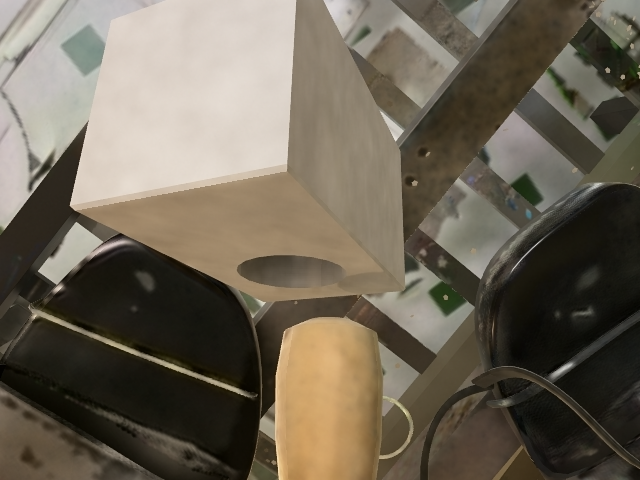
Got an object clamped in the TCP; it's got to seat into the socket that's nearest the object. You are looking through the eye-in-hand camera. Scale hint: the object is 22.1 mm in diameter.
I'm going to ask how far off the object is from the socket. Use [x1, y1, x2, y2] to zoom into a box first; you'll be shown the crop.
[180, 200, 460, 480]
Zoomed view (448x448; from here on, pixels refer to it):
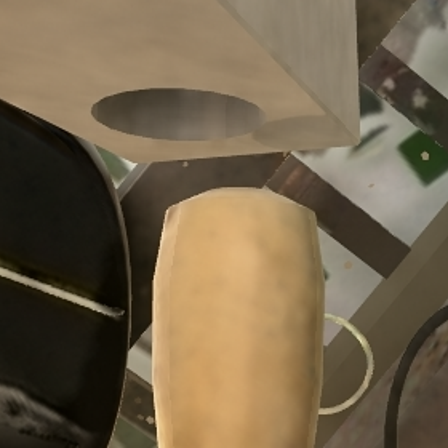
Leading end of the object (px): (241,195)
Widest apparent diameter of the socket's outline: 175 px
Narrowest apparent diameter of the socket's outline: 52 px
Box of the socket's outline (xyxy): [91, 88, 266, 140]
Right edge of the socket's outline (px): (267,120)
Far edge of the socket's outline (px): (181,140)
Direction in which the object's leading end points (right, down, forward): [0.03, -0.93, 0.36]
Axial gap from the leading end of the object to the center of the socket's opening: 0.0100 m
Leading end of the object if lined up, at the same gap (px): (175,189)
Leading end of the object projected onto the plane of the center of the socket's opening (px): (242,124)
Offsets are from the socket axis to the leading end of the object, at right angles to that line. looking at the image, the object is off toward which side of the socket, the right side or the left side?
the right side
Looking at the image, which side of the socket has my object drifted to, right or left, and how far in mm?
Right, 8.8 mm
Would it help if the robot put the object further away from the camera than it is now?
No
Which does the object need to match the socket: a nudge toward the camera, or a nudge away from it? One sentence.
It needs a nudge toward the camera.
